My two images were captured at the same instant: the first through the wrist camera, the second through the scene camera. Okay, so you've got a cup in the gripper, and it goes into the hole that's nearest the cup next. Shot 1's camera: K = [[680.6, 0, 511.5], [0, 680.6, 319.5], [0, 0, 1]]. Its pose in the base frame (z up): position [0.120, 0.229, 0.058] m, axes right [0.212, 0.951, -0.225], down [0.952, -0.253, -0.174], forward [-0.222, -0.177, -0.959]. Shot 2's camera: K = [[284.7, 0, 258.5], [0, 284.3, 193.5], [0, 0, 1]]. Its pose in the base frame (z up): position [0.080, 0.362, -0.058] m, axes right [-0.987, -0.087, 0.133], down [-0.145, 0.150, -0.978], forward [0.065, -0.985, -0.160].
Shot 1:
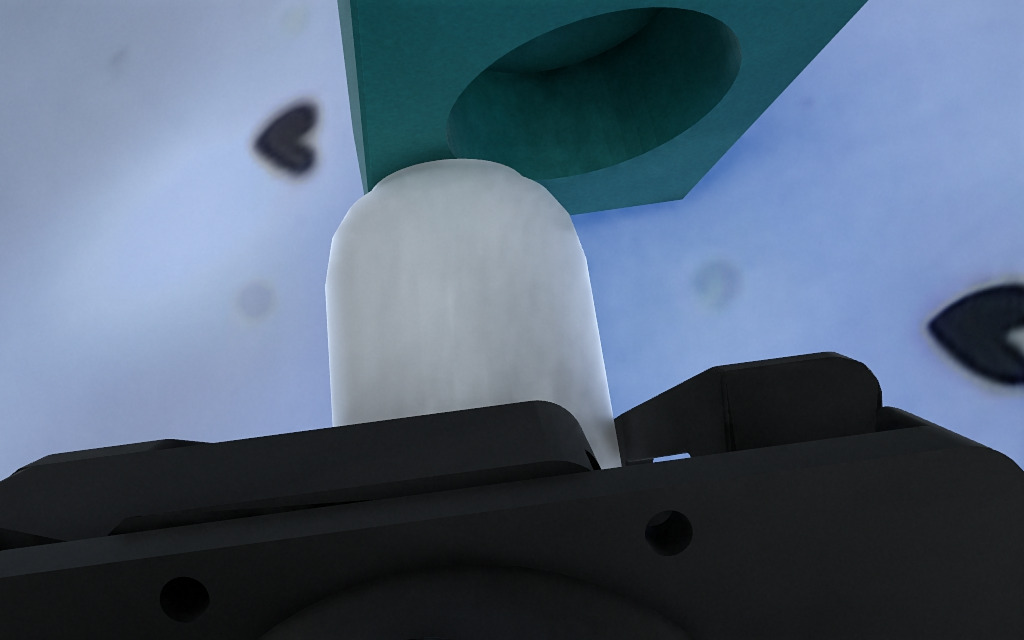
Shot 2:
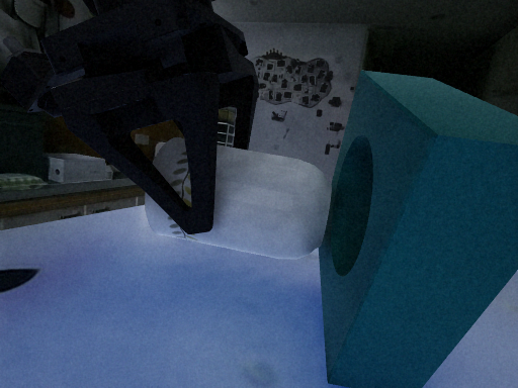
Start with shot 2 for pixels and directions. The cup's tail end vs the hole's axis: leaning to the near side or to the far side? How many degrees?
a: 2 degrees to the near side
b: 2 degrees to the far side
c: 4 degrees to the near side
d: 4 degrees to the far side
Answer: d

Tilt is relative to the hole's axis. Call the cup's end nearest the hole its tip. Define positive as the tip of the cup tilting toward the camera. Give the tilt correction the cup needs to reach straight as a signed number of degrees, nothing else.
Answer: -4

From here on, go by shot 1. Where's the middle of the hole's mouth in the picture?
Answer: [591, 110]

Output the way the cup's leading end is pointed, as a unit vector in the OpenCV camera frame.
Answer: [-0.13, -0.97, 0.23]

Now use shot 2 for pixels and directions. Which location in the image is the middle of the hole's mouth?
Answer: [347, 204]

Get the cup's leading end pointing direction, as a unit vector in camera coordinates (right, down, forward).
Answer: [0.97, 0.18, -0.14]

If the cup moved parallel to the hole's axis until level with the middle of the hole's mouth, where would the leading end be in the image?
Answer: [329, 216]

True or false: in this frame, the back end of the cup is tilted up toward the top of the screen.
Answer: True

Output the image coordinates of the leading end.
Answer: [324, 215]

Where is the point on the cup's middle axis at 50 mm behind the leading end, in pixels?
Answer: [244, 200]

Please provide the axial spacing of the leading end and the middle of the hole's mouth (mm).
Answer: 2.6 mm

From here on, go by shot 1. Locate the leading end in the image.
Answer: [448, 195]

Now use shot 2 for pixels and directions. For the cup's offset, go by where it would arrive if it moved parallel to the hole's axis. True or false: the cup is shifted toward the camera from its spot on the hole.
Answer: False

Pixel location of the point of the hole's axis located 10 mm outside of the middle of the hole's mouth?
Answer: [325, 201]

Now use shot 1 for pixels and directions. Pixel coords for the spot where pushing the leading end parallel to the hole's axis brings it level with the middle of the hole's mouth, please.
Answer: [446, 185]

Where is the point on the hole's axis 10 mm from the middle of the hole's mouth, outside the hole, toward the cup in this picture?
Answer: [602, 152]

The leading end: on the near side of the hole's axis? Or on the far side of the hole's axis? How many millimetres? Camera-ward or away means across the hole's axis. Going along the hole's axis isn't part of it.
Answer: far side, 18.8 mm

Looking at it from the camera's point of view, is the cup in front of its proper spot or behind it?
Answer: behind

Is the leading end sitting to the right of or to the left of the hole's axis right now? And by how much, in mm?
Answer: left, 36.3 mm
